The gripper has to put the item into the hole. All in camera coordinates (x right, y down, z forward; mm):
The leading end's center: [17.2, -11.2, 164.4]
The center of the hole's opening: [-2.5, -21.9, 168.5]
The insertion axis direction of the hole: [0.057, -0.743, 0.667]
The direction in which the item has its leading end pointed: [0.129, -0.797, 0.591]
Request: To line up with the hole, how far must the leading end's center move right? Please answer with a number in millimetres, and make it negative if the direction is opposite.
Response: -20

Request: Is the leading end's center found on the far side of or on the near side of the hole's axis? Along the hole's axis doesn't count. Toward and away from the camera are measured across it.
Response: far side

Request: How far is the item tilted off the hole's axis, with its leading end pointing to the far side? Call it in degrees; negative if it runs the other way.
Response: -5

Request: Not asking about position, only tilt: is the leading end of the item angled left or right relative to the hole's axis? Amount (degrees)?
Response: 4° right
